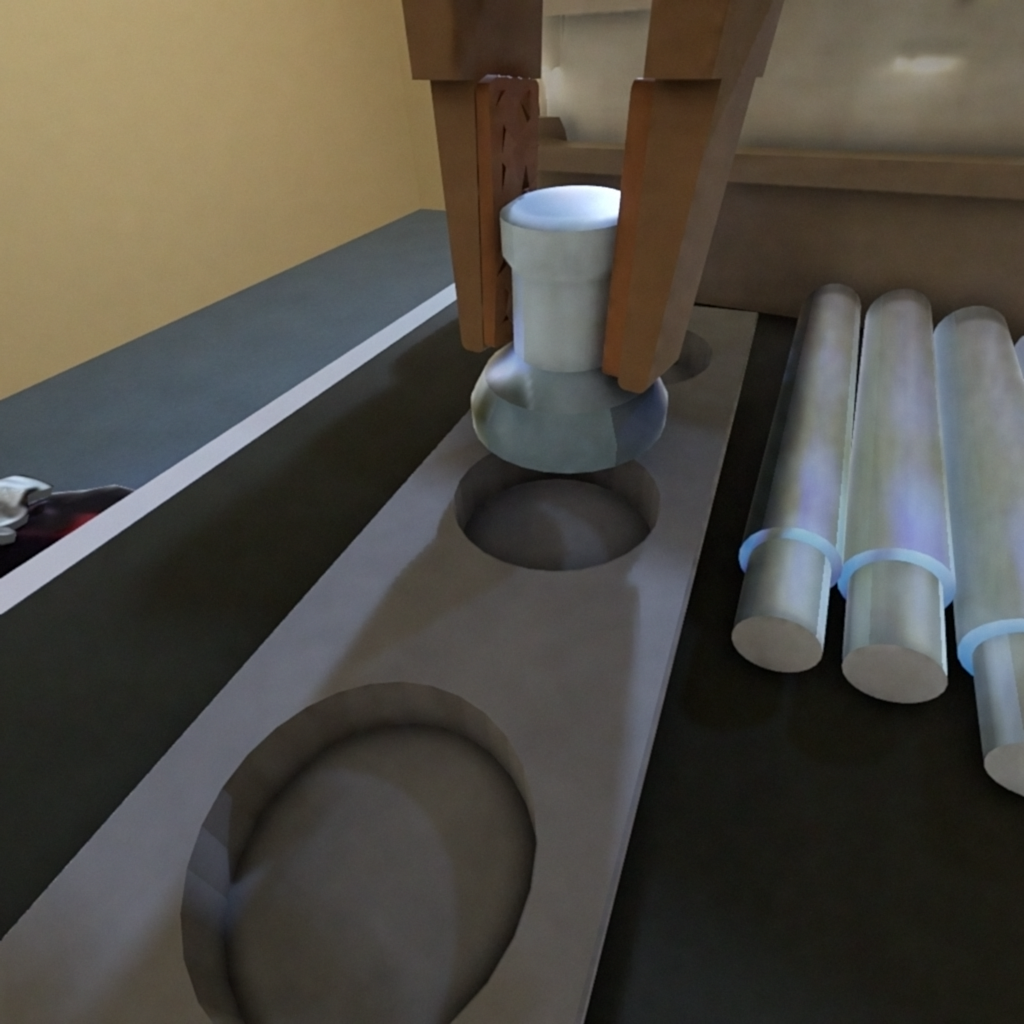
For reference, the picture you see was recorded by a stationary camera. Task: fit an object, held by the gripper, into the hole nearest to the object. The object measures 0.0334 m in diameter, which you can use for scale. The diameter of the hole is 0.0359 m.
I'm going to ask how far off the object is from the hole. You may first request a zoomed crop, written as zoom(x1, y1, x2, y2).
zoom(330, 50, 910, 630)
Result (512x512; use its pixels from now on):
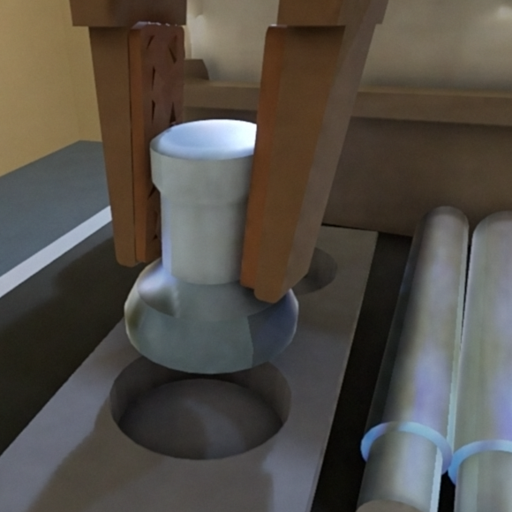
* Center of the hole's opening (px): [199, 392]
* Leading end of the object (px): [209, 321]
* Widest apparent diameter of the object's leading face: 169 px
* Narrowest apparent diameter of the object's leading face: 93 px
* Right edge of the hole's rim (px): [291, 393]
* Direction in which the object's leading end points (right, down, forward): [0.06, 0.73, 0.68]
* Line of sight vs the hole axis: 50.2°
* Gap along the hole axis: 10.0 mm
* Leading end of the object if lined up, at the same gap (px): [198, 351]
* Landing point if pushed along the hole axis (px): [209, 361]
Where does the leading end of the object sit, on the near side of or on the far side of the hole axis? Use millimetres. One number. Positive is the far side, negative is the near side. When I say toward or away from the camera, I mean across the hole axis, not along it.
10.4
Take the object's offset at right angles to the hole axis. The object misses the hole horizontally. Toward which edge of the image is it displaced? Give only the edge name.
right
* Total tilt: 1.2°
